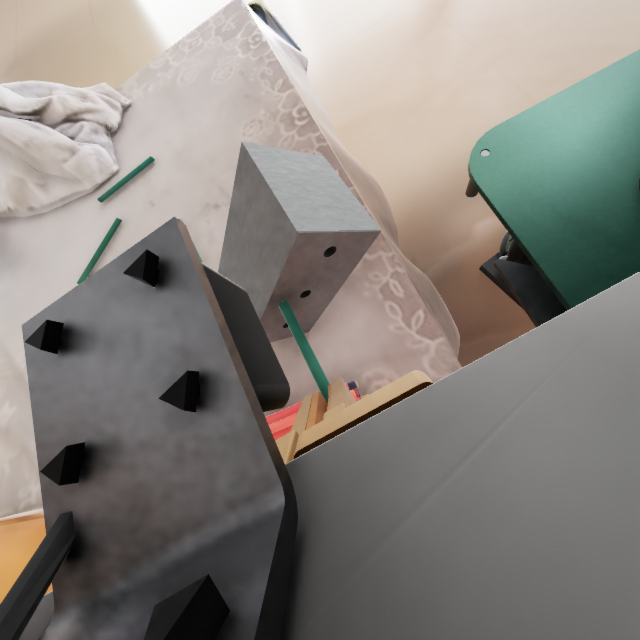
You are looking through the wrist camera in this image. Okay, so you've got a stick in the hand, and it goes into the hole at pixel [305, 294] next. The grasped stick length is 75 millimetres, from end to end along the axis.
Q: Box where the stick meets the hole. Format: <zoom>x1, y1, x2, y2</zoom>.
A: <zoom>240, 270, 350, 380</zoom>
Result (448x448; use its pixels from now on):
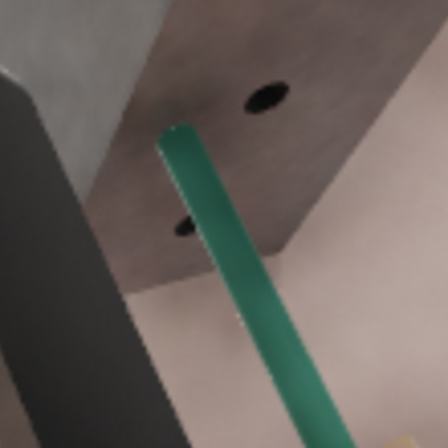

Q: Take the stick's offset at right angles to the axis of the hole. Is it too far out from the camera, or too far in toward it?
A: Too far in toward the camera, 8 mm.

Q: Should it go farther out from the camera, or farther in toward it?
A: Farther out from the camera, 8 mm.

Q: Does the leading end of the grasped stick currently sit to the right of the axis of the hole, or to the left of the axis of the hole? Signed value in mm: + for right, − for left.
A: -12

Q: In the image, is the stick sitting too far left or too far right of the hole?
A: Left

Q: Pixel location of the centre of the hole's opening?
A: (266, 98)

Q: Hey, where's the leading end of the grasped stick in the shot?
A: (174, 134)

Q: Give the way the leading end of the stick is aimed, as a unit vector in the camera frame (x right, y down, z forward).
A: [-0.45, -0.83, 0.33]

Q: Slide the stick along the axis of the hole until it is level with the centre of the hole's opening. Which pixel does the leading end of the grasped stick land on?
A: (165, 118)
